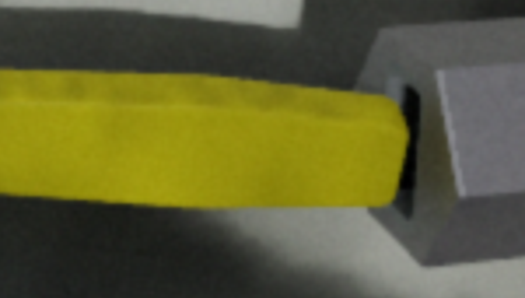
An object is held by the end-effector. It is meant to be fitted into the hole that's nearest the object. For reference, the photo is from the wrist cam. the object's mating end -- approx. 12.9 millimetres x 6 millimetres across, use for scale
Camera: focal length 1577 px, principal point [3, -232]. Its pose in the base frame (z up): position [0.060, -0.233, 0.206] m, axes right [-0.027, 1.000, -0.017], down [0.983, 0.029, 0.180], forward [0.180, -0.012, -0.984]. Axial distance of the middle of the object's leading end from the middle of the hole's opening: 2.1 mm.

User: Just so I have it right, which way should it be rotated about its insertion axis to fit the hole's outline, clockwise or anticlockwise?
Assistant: Anticlockwise

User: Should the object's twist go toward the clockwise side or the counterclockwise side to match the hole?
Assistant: counterclockwise

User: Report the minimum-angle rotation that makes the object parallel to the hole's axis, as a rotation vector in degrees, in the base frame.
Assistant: [-10, 1, 4]

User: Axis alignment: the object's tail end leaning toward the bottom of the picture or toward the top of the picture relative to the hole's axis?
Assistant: Up

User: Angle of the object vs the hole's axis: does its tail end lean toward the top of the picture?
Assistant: Yes

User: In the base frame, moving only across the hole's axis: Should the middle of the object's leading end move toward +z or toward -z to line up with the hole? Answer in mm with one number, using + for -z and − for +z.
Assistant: 3.3

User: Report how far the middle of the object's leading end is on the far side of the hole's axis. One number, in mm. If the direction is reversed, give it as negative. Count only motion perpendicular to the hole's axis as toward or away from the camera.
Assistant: -3.4

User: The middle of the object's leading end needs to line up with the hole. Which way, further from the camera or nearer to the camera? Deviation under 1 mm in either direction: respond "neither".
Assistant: Further

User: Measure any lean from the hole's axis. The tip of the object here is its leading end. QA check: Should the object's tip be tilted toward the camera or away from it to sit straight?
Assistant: The tip should be tilted 8° away from the camera.

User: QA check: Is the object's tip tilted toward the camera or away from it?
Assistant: The tip is tilted 8° toward the camera.
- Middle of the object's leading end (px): [397, 152]
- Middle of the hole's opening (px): [399, 145]
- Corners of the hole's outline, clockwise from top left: [388, 67], [421, 94], [412, 224], [379, 193]
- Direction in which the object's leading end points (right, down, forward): [1.00, 0.07, 0.06]
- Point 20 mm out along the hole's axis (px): [220, 161]
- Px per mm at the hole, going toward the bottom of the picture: 9.9
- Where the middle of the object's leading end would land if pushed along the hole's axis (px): [416, 150]
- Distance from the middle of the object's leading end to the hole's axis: 3.5 mm
